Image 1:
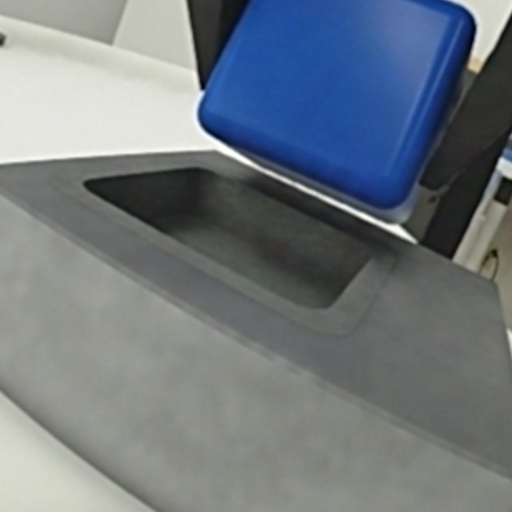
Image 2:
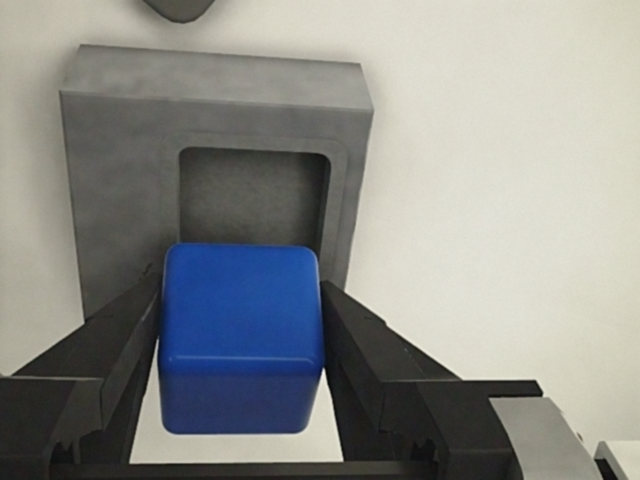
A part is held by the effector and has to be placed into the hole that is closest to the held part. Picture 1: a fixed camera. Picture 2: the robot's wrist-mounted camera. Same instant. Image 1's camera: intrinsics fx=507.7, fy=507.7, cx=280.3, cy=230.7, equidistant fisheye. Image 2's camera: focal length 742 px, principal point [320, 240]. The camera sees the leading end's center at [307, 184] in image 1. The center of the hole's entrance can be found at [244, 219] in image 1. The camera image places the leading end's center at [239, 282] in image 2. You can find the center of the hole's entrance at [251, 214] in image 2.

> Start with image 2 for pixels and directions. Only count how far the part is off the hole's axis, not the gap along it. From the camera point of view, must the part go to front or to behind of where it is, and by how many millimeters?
To front, 19.9 mm

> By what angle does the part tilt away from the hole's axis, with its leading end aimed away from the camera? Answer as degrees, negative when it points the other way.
-14

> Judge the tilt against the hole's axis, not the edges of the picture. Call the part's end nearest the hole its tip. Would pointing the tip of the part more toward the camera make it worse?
Yes

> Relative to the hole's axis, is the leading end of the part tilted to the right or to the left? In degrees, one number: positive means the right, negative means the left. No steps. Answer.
0

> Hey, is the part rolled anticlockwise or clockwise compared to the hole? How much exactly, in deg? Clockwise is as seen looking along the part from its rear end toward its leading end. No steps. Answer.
0°

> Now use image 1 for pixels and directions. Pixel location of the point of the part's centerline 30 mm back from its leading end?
[366, 54]

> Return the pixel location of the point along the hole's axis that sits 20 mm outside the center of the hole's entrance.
[287, 107]

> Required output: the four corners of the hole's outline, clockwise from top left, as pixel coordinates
[70, 181], [203, 165], [378, 249], [321, 317]

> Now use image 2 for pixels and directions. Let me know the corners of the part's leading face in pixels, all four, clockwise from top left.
[170, 238], [313, 242], [298, 319], [173, 317]

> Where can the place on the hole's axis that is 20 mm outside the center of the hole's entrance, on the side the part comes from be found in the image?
[252, 257]

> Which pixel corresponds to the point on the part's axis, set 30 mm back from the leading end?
[239, 373]

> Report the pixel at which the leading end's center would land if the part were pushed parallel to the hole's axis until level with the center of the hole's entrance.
[239, 269]

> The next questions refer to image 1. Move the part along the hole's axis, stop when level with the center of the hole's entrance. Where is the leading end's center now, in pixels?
[296, 211]
